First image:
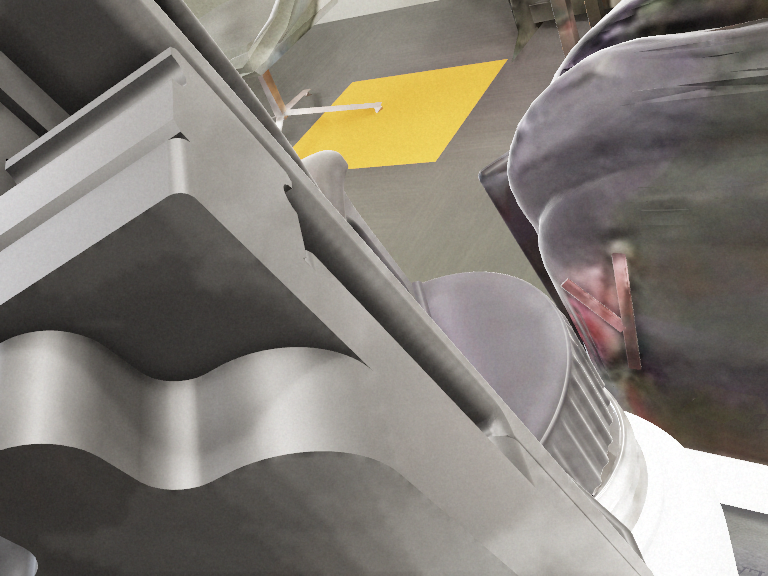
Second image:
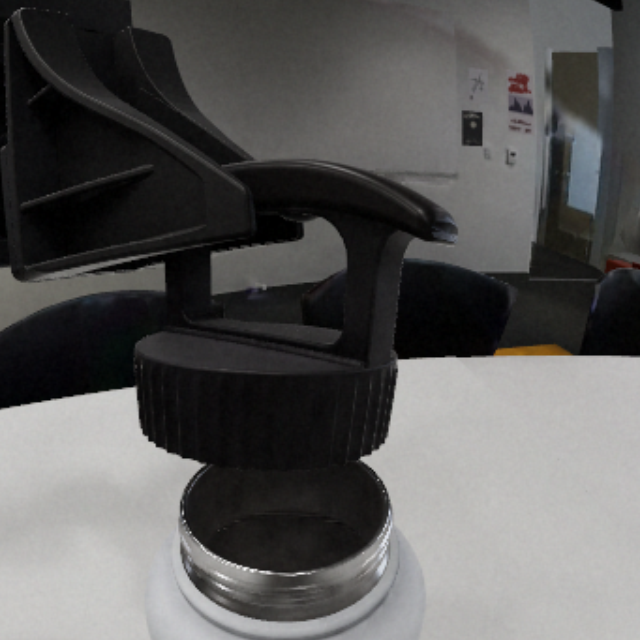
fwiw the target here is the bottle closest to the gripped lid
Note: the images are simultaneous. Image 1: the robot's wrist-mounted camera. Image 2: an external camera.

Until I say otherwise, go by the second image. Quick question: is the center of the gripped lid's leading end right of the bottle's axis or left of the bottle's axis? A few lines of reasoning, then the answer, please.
Lower end at (264, 420), bottle at (285, 496)
Gap along the axis ≈ 15.0 mm
Pushed straight on, it lands at (266, 464)
Its miss has a component of 17.7 px left
Scale that way ≈ 3.56 px/mm
Offset = 17.7 / 3.56 = 5.0 mm
Answer: left
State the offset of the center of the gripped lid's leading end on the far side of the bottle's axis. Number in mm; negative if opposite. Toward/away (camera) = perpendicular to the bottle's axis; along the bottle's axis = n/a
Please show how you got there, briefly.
The second image: lower end at (264, 420), bottle at (285, 496)
The first image: lower end at (463, 455), bottle at (505, 446)
Let g be the gap along the axis, d the offset away from the second image's camera, and s the offset to the right in the second image
s ≈ -5.0 mm
In the second image it looks 21.1 mm out along the axis: 0.78 g + 0.63 d + 0.01 s = 21.1
In the first image it looks 1.4 mm out along the axis: 0.71 g - 0.42 d + 0.56 s = 1.4
Solving: g = 14.9 mm, d = 15.2 mm
Answer: +15.2
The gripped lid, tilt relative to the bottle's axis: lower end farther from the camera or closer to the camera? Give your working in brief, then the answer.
If it were straight, the gripped lid would be seen about 59° from end-on
It's seen about 71° from end-on
Its rear end leans 71 - 59 = 12° farther from the camera, so its lower end points closer to the camera
Answer: closer
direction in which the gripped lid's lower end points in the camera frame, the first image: [0.52, 0.64, 0.56]
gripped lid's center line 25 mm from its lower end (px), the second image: (266, 330)
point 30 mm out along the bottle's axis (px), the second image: (282, 397)
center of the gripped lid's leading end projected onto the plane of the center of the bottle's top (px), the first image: (483, 499)
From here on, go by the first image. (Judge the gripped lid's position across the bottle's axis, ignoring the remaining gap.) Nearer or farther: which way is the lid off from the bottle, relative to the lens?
Nearer
